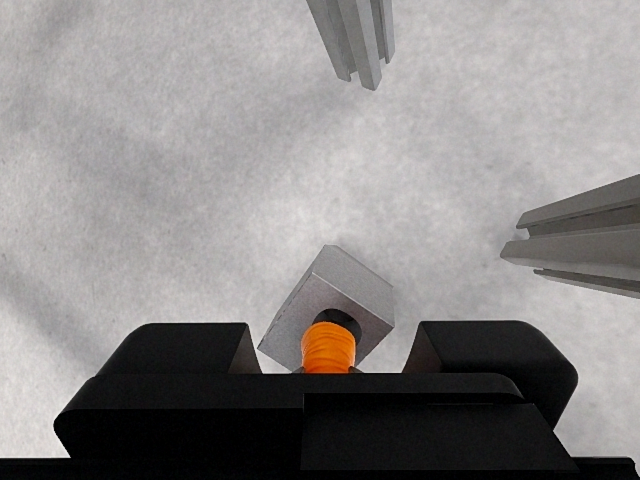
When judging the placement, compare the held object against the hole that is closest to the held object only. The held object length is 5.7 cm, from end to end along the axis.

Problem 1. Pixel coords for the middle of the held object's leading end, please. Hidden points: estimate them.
x=327, y=341
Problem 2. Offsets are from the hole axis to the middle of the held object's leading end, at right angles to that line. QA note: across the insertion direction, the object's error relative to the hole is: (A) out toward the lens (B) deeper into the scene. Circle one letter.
A
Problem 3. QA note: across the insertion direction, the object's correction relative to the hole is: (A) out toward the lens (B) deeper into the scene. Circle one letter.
B
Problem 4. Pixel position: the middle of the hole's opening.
x=334, y=331
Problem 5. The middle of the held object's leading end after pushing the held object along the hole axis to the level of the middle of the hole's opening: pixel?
x=330, y=325
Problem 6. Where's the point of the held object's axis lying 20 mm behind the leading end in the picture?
x=326, y=369
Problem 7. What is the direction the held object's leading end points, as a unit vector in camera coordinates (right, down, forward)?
[0.03, -0.44, 0.90]
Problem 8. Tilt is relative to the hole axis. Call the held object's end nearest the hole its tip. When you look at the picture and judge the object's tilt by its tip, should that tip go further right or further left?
The tip should go further right.
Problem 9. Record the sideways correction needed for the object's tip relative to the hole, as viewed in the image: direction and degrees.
Right, 10°
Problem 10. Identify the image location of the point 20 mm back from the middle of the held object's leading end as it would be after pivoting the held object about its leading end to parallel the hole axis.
x=320, y=366
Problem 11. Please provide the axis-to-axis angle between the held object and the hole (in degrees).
11 degrees
